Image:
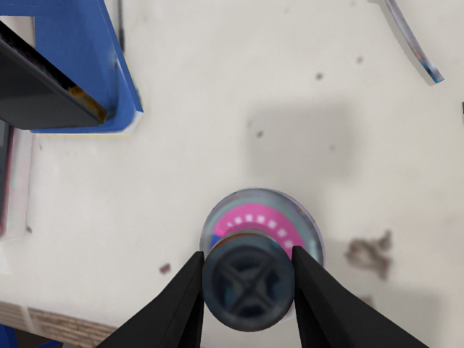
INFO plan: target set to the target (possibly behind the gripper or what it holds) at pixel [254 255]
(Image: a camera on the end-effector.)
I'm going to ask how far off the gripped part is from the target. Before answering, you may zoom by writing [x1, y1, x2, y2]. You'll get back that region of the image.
[140, 88, 400, 348]
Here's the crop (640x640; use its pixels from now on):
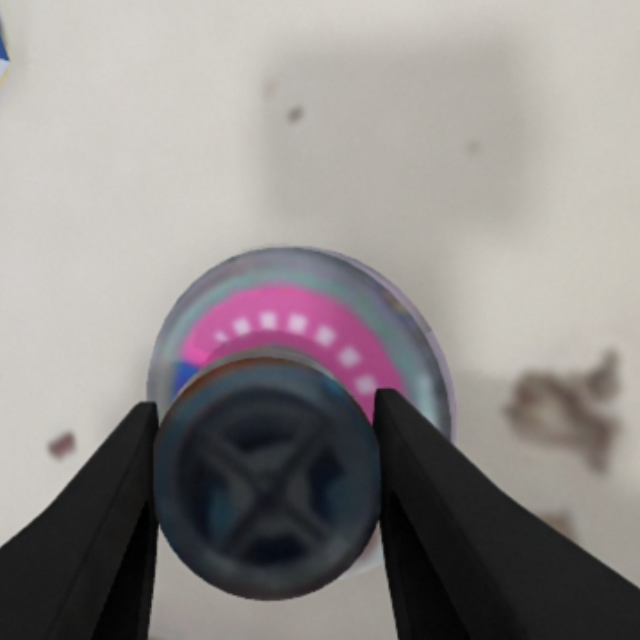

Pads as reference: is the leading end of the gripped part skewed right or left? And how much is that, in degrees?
0°

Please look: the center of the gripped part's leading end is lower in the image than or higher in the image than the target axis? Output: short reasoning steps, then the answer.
Leading end at (265, 459), target at (281, 413)
Gap along the axis ≈ 8.1 mm
Pushed straight on, it lands at (283, 445)
Its miss has a component of 32.3 px down in the image
Scale that way ≈ 5.74 px/mm
Offset = 32.3 / 5.74 = 5.6 mm
Answer: lower

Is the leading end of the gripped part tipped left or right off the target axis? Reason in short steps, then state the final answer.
Leading end at (265, 459)
10 mm back along its center line: (266, 480)
If it were straight, that would be at (239, 479)
The difference has a component of 24.6 px right
At about 6.16 px/mm, that's 24.6 / 6.16 = 4.0 mm
Its tail end leans asin(4.0 / 10) = 24° that way, so its leading end points left
Answer: left

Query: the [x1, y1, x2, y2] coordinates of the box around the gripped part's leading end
[157, 348, 374, 573]

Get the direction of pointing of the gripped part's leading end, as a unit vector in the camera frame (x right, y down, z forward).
[0.04, 0.04, 1.00]

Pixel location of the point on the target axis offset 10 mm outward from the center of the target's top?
(258, 428)
